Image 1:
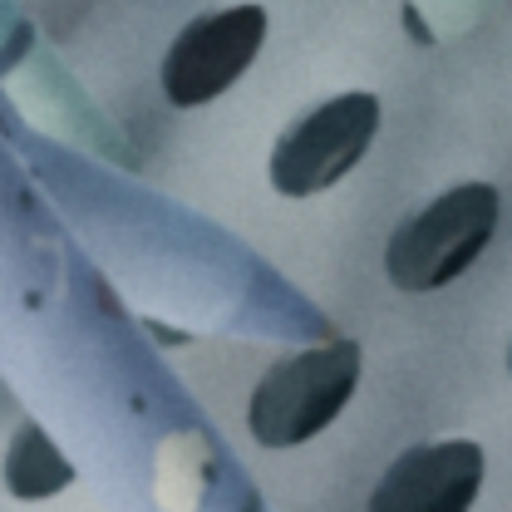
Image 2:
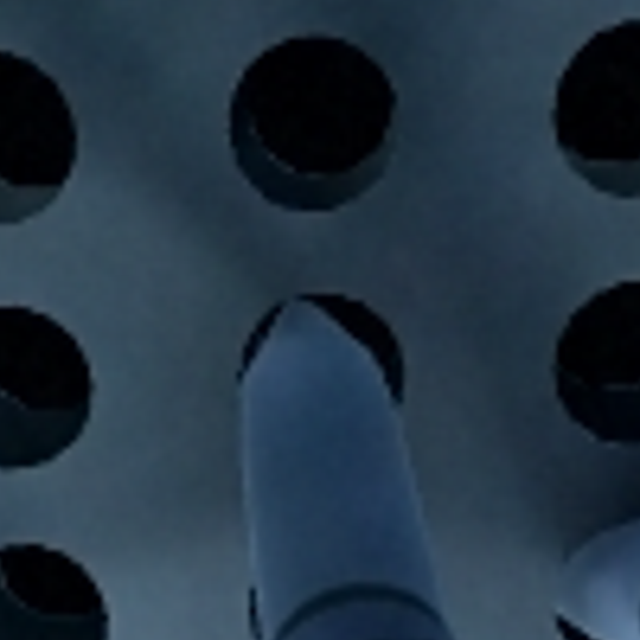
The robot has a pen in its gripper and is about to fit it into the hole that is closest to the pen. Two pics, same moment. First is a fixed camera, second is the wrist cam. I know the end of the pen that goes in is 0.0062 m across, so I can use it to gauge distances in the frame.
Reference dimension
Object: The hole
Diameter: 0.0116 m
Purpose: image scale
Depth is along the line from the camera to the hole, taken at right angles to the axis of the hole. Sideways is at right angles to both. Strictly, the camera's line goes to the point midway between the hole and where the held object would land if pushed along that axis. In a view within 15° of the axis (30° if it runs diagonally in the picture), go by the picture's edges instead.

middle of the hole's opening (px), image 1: (305, 389)
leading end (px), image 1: (328, 335)
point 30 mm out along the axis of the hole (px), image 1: (74, 182)
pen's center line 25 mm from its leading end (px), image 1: (111, 234)
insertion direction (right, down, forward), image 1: [0.62, 0.57, 0.55]
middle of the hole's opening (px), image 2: (321, 377)
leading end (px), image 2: (298, 313)
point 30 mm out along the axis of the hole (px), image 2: (299, 467)
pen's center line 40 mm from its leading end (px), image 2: (347, 582)
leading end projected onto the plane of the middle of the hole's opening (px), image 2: (298, 311)
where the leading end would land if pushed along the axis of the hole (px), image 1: (334, 341)

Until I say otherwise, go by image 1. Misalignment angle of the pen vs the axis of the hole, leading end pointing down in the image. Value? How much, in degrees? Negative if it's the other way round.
-13.2

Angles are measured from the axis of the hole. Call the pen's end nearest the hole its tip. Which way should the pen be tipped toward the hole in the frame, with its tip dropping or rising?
dropping

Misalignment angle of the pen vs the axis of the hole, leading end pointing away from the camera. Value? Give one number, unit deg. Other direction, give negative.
6.8

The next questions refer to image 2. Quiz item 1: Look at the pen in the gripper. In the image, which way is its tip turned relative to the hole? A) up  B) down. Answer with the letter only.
A
